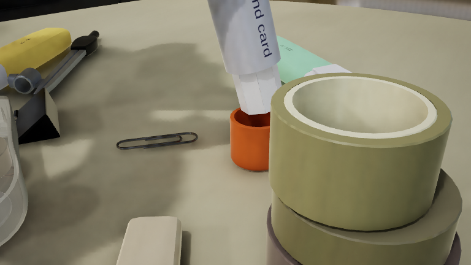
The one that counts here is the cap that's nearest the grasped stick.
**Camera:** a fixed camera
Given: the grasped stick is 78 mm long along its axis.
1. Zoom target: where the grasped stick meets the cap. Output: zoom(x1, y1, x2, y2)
zoom(140, 0, 350, 210)
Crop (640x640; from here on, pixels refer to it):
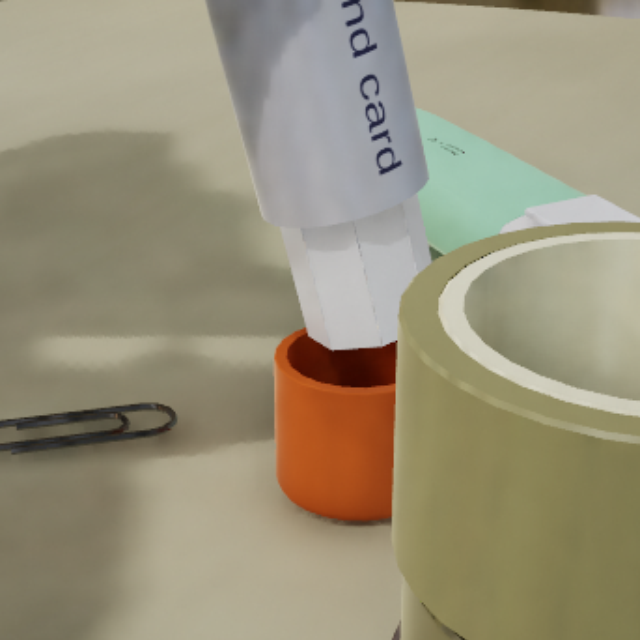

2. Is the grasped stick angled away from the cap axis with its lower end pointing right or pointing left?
Right

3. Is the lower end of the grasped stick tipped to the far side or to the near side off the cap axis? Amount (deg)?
1 degree to the near side

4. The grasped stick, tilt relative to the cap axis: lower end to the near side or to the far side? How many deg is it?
1 degree to the near side

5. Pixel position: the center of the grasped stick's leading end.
(374, 319)

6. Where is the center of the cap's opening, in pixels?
(358, 354)

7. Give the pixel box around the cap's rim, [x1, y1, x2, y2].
[286, 323, 430, 387]

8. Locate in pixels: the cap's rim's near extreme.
(357, 387)

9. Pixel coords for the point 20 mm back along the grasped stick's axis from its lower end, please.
(338, 167)

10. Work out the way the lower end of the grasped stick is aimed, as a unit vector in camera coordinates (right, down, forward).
[0.24, 0.87, 0.44]

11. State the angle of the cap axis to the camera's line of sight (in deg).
64

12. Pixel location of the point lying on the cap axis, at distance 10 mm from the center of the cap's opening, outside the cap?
(359, 281)

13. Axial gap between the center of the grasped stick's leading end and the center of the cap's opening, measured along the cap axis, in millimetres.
5 mm

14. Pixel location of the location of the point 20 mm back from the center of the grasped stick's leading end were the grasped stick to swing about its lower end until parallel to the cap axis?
(377, 164)

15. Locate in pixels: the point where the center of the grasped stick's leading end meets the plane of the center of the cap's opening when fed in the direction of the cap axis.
(373, 355)

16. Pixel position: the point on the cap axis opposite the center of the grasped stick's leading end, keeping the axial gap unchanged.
(358, 318)
